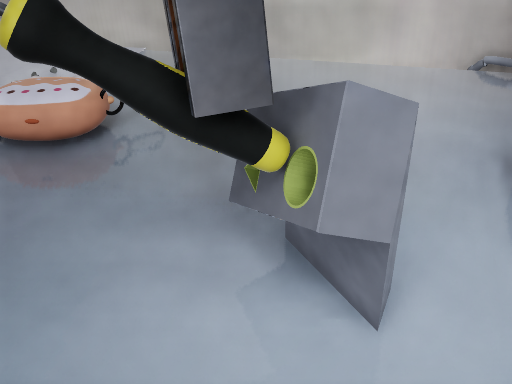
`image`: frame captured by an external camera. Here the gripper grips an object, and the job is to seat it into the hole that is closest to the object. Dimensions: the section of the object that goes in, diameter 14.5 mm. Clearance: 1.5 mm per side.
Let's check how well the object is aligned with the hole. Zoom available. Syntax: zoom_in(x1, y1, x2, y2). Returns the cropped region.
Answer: zoom_in(60, 0, 340, 280)
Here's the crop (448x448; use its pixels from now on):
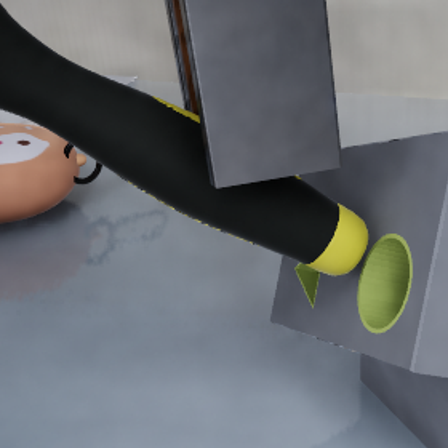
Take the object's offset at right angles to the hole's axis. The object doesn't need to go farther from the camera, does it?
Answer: No, it doesn't.
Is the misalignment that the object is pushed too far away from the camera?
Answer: Yes
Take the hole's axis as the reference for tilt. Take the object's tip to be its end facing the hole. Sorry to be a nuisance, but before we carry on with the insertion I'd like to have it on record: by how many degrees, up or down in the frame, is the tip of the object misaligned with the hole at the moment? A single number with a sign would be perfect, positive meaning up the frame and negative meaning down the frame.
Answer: -14°
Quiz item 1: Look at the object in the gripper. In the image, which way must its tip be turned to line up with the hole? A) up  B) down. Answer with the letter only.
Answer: A
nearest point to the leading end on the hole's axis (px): (375, 281)
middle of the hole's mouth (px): (383, 283)
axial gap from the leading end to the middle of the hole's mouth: 1.7 mm
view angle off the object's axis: 62°
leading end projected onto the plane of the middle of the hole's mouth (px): (363, 253)
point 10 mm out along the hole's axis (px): (337, 273)
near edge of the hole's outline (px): (407, 289)
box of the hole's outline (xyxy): [359, 237, 409, 329]
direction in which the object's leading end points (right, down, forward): [0.81, 0.38, 0.45]
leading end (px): (355, 252)
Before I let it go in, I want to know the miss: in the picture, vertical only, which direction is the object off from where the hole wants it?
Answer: Up
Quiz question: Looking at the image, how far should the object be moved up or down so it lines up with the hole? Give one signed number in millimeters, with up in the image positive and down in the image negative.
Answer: -4.8 mm
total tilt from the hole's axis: 14°
